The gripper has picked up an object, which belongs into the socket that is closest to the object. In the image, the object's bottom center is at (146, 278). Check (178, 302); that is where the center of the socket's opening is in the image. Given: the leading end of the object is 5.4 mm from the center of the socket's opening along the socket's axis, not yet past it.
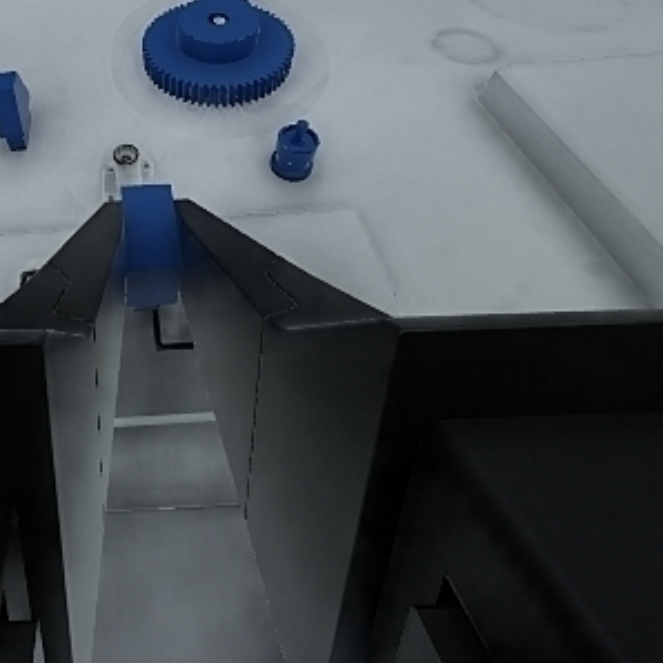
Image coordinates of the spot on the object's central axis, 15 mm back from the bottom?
(148, 250)
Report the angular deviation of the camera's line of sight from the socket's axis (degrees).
22
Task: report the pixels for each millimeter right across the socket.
3.9
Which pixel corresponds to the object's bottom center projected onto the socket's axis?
(178, 293)
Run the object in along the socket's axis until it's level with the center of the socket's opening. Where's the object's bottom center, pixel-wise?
(147, 287)
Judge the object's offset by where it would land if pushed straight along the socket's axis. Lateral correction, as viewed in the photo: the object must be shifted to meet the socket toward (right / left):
Right
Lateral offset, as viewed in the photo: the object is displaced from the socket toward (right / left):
Left
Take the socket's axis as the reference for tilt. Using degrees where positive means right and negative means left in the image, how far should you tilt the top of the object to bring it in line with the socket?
-5°
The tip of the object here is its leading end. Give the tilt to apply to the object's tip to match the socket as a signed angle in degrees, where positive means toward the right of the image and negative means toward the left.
+5°
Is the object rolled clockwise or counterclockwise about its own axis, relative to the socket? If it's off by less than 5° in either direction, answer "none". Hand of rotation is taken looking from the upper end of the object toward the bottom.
none
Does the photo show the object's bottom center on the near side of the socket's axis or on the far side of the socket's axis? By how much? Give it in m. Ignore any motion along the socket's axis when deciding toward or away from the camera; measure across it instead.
0.0042 m to the far side
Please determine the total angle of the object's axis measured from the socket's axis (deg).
5
